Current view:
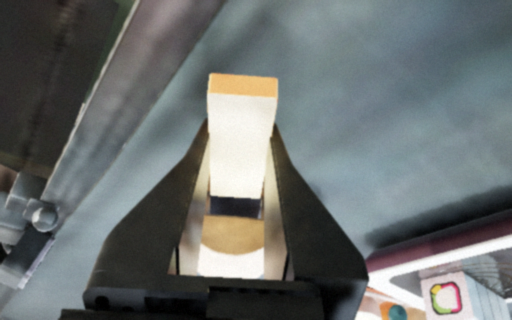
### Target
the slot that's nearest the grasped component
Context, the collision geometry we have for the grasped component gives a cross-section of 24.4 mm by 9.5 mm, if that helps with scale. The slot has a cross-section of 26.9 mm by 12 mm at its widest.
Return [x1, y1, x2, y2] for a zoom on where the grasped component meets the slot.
[150, 80, 390, 320]
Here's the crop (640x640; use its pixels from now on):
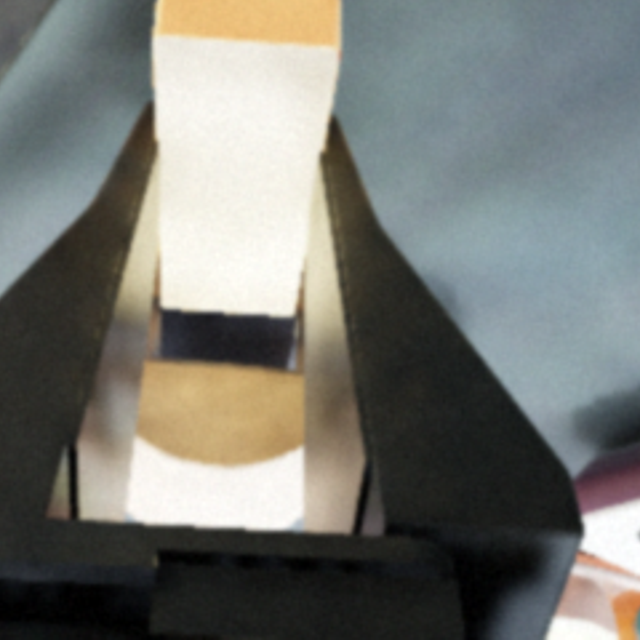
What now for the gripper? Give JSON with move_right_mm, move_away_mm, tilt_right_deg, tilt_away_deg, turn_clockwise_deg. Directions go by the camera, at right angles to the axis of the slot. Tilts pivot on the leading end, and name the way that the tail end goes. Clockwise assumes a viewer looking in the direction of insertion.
{"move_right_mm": 0.4, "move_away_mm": -4.3, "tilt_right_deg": 1, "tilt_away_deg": 2, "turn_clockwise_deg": 2}
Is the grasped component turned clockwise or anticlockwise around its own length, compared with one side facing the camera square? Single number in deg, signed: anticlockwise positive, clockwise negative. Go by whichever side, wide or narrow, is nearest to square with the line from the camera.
1
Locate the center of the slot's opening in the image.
(227, 335)
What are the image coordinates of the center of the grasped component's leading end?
(229, 290)
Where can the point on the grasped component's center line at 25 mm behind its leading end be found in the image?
(234, 218)
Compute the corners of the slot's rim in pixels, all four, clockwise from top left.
(160, 301), (298, 314), (295, 369), (152, 356)
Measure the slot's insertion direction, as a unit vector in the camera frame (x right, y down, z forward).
[-0.09, 0.57, 0.82]
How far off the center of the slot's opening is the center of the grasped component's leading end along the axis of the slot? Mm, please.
9.4 mm
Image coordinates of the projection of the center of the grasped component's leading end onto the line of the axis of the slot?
(229, 310)
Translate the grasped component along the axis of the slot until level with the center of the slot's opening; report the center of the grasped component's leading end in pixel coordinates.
(226, 315)
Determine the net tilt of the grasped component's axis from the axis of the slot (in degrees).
2 degrees
